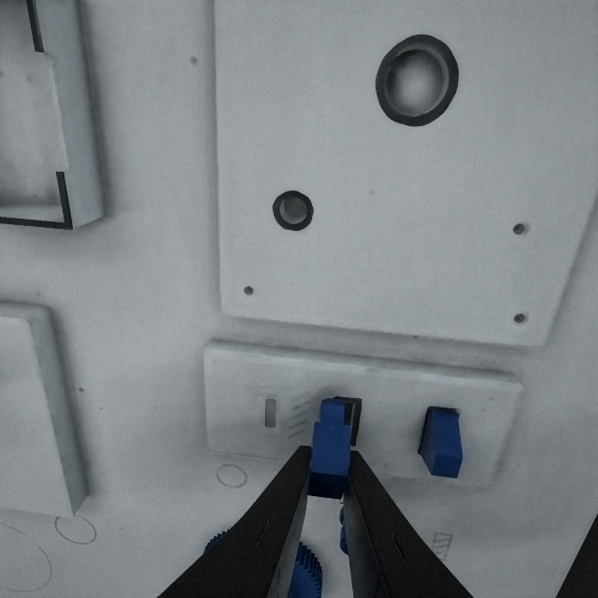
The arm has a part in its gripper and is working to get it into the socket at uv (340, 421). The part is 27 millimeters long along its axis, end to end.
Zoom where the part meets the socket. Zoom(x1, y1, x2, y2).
zoom(220, 368, 450, 598)
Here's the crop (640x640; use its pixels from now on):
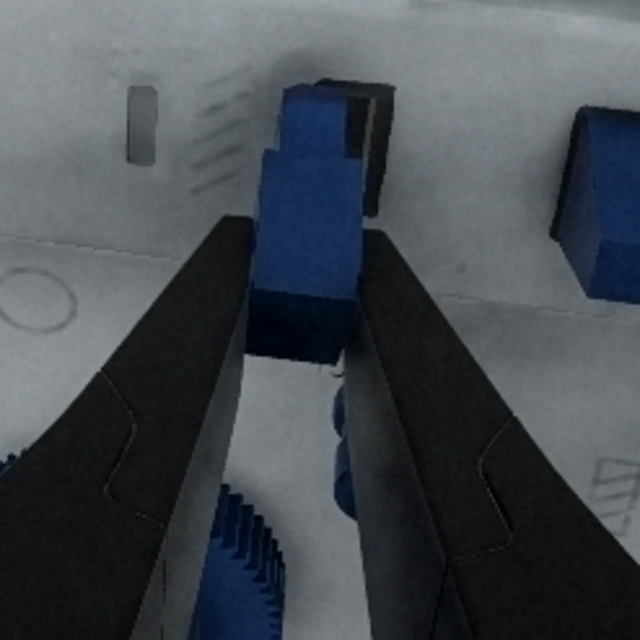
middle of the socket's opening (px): [334, 147]
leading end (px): [308, 117]
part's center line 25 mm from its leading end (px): [297, 312]
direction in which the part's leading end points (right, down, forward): [0.10, -0.72, 0.68]
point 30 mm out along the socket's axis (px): [326, 319]
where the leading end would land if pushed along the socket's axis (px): [310, 84]

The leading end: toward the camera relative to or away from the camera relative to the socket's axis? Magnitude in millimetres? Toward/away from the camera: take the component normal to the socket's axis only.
toward, 10.5 mm

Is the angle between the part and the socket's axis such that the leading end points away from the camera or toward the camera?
toward
